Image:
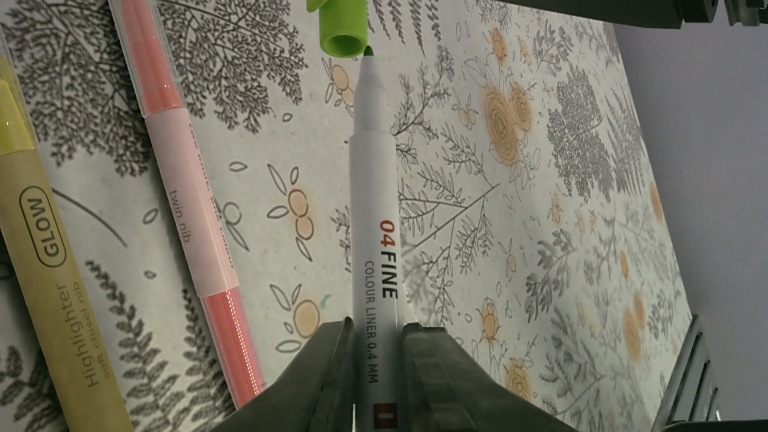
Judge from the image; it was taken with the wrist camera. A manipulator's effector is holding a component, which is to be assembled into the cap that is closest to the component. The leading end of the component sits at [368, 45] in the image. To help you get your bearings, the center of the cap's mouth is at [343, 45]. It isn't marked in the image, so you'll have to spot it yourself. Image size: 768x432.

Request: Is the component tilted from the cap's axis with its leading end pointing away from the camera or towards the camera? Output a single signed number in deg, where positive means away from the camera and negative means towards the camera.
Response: 0
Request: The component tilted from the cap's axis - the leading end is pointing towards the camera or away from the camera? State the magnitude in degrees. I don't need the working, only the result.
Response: 0°
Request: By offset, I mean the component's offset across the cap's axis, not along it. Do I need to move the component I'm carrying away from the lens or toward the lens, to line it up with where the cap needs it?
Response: I need to move it away from the lens.
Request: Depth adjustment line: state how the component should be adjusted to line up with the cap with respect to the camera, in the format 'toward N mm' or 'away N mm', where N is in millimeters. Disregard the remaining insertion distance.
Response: away 3 mm
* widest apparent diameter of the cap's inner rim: 36 px
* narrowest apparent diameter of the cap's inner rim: 20 px
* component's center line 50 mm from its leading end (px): [375, 257]
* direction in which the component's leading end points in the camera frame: [-0.04, -0.94, 0.33]
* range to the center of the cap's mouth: 17.9 cm
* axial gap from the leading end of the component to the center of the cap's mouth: 2 mm
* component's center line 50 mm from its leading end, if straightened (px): [375, 257]
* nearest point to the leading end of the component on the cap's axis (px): [343, 52]
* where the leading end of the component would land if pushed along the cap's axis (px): [368, 37]
